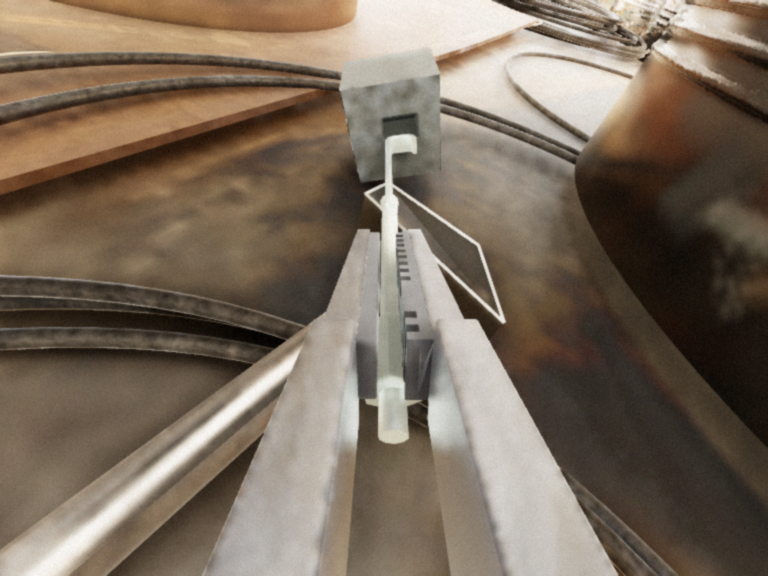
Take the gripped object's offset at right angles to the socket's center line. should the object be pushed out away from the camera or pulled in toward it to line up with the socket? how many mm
pulled in toward the camera, 7 mm
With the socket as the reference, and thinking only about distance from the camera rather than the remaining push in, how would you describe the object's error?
Further from the camera than the target
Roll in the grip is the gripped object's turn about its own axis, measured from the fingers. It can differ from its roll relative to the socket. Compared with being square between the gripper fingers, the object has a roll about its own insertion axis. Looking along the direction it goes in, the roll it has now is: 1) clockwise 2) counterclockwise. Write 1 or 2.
2
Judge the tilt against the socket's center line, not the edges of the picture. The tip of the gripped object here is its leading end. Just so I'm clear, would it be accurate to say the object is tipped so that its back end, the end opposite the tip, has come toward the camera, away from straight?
Yes
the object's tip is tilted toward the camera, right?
no
